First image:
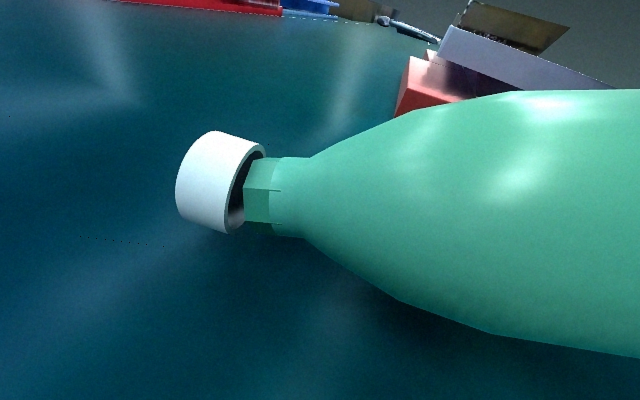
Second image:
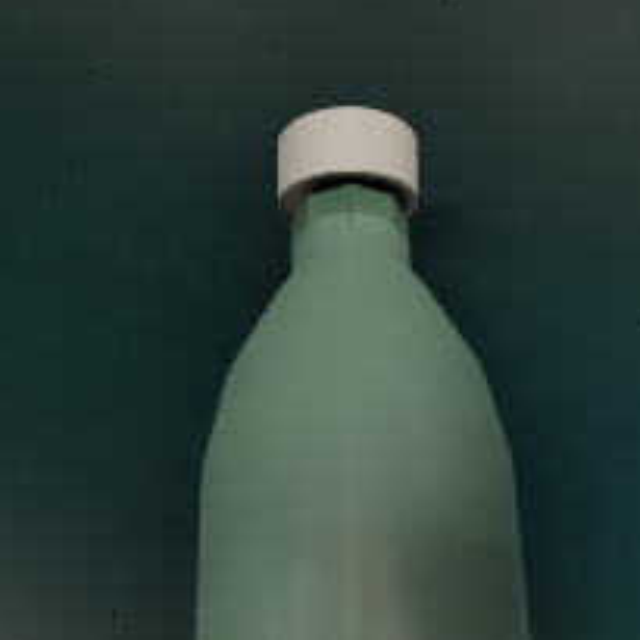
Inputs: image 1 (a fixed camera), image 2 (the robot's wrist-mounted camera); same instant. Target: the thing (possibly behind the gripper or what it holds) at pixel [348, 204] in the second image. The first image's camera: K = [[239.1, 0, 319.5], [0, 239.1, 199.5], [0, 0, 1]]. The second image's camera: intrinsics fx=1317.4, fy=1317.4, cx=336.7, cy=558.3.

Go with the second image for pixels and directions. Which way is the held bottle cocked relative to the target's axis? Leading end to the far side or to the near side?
Far side
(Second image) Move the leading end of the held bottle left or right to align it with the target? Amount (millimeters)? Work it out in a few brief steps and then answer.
Leading end at [349, 225], target at [348, 204]
Gap along the axis ≈ 4.7 mm
Pushed straight in, it lands at [349, 205]
Its miss has a component of 1.2 px right
Scale that way ≈ 4.61 px/mm
Offset = 1.2 / 4.61 = 0.3 mm
So: 0.3 mm left
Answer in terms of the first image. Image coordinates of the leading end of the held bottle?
[261, 194]
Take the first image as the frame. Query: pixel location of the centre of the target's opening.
[248, 189]
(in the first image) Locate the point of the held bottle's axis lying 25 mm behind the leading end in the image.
[337, 200]
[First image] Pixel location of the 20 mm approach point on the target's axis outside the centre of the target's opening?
[306, 208]
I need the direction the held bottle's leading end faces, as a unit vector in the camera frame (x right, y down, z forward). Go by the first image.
[-0.98, -0.08, 0.20]
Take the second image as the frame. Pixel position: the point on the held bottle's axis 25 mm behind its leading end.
[352, 317]
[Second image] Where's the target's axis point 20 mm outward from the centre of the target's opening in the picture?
[349, 291]
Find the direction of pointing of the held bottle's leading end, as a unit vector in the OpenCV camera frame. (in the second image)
[-0.02, -0.89, 0.46]
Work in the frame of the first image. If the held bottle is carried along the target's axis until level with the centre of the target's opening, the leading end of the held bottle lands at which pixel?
[248, 190]
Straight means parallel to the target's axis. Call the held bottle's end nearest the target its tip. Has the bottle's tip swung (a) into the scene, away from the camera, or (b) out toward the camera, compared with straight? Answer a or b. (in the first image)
a
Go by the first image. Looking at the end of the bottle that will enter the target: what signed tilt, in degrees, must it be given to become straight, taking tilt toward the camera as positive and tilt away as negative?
11°
